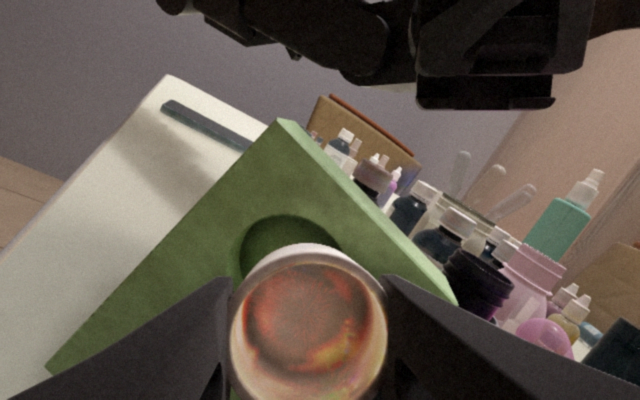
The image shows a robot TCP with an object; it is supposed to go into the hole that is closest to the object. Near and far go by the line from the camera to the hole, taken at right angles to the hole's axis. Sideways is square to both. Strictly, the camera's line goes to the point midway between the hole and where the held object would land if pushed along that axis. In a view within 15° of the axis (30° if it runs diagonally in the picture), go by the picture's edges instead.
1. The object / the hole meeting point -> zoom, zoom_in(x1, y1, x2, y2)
zoom_in(150, 60, 490, 400)
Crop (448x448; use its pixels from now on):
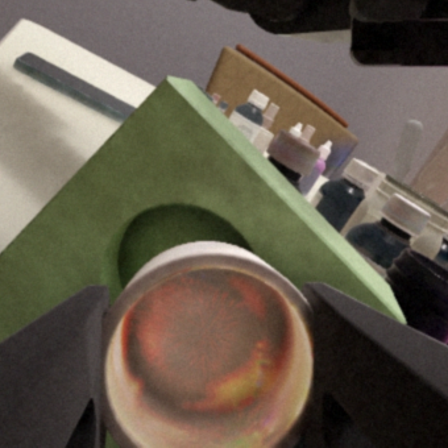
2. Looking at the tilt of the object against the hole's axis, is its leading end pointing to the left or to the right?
left
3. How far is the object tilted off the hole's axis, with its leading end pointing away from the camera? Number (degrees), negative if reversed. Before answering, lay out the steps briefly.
Leading end at [205, 329]
10 mm back along its center line: [208, 353]
If it were straight, that would be at [192, 360]
The difference has a component of 13.4 px nearer to the camera
At about 6.78 px/mm, that's 13.4 / 6.78 = 2.0 mm
Its tail end leans asin(2.0 / 10) = 12° that way, so its leading end points further from the camera
So: 12
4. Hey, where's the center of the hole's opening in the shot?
[179, 284]
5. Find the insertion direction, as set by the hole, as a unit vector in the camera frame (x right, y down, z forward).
[0.15, -0.15, 0.98]
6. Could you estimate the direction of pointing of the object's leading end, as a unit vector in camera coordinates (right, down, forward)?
[-0.08, -0.05, 1.00]
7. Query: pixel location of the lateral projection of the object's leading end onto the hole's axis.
[153, 321]
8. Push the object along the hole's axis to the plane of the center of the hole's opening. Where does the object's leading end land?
[222, 290]
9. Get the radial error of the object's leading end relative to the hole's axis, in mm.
8.3 mm
